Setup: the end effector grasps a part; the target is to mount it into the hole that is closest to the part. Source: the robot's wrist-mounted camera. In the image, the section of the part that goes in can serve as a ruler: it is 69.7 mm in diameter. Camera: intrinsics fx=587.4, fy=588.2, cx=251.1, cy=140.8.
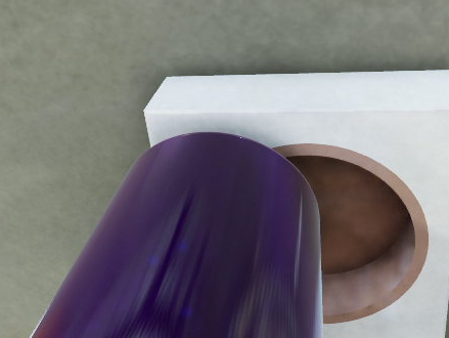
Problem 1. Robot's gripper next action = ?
Swing the part's back end 4° nearer to the camera, pivoting on its leading end. Move the part 33.1 mm to the right and 8.0 mm further from the camera. Then push it straight in.
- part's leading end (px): (220, 210)
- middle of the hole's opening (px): (311, 241)
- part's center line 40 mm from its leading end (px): (197, 301)
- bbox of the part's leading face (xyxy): [127, 129, 317, 277]
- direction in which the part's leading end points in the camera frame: [0.12, -0.56, 0.82]
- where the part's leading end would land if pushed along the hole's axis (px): (222, 204)
